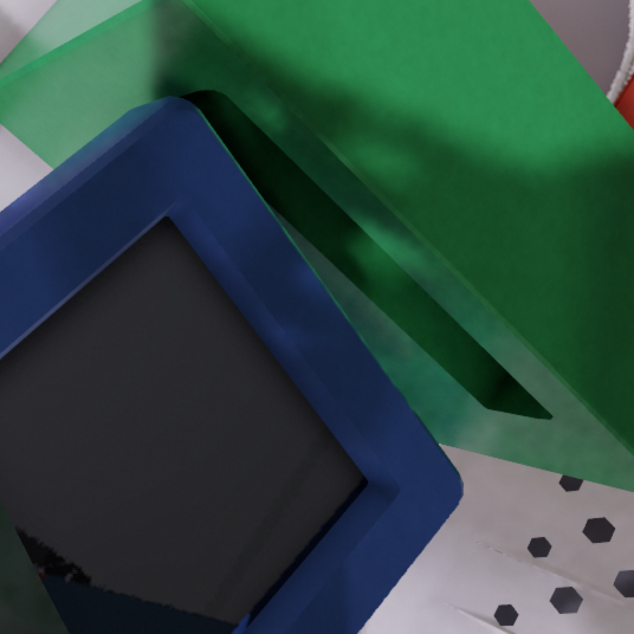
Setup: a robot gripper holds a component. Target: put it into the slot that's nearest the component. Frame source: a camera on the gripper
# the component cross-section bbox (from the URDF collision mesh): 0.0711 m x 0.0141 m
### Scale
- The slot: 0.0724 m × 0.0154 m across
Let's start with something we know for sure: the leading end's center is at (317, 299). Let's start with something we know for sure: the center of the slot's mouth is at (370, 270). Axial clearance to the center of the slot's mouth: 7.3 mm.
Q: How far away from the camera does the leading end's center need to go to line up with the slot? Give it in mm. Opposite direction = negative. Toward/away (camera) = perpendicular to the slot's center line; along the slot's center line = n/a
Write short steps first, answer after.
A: Leading end at (317, 299), slot at (370, 270)
Gap along the axis ≈ 7.3 mm
Pushed straight in, it lands at (344, 257)
Its miss has a component of 3.1 px away from the camera
Scale that way ≈ 2.53 px/mm
Offset = 3.1 / 2.53 = 1.2 mm
Final answer: -1.2

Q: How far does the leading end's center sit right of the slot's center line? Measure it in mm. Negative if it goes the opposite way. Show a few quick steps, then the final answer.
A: Leading end at (317, 299), slot at (370, 270)
Gap along the axis ≈ 7.3 mm
Pushed straight in, it lands at (344, 257)
Its miss has a component of 29.8 px left
Scale that way ≈ 7.17 px/mm
Offset = 29.8 / 7.17 = 4.2 mm
Final answer: -4.2

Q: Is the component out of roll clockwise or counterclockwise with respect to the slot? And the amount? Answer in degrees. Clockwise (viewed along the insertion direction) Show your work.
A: Across its leading end, its midline runs from (168, 92) to (447, 478)
Matched to the slot, that would run from (170, 91) to (444, 477)
So it's rolled about 1° counterclockwise
Final answer: 1 degree counterclockwise

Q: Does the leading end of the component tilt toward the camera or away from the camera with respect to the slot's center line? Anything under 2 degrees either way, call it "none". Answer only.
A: Away
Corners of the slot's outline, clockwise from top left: (161, 102), (215, 85), (559, 423), (486, 408)
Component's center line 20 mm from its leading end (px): (216, 402)
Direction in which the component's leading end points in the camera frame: [0.66, -0.61, 0.43]
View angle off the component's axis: 68 degrees
